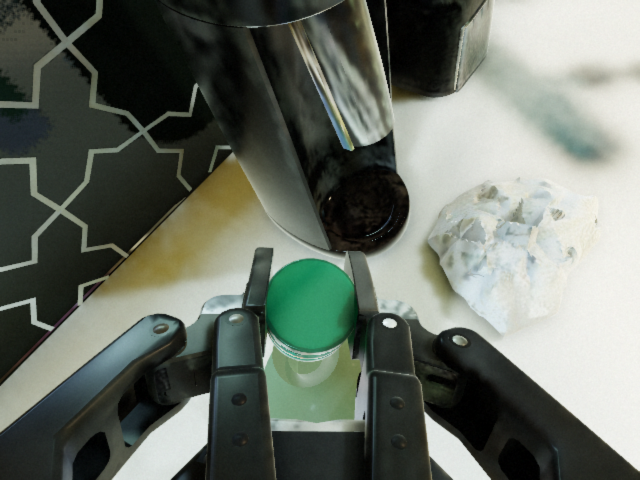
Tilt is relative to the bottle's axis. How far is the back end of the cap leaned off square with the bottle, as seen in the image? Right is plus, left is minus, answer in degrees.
15°

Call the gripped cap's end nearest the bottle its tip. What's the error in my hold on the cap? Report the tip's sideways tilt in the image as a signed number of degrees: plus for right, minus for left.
-15°

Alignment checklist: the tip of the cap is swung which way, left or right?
left

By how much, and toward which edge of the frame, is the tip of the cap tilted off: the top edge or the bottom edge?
4° toward the top edge

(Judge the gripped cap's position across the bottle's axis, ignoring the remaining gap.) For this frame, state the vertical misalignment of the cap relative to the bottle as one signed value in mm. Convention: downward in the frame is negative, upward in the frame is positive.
+10.9 mm

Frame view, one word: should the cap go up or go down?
down

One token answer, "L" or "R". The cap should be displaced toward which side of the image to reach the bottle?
L
